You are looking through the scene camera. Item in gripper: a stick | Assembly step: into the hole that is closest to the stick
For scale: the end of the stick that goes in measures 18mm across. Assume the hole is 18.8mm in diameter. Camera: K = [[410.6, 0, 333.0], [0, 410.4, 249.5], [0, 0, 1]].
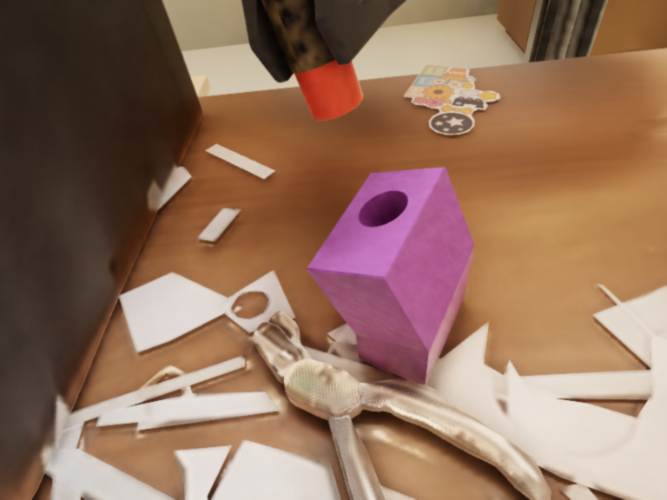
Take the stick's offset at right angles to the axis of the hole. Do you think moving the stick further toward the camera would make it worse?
No
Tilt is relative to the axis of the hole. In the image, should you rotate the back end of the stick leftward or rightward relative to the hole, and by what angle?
Leftward, 7°
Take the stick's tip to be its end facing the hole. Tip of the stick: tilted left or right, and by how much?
Left by 7°
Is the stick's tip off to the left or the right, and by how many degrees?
The left, 7°
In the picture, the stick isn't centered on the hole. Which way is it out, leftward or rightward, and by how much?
Rightward, 2.1 mm
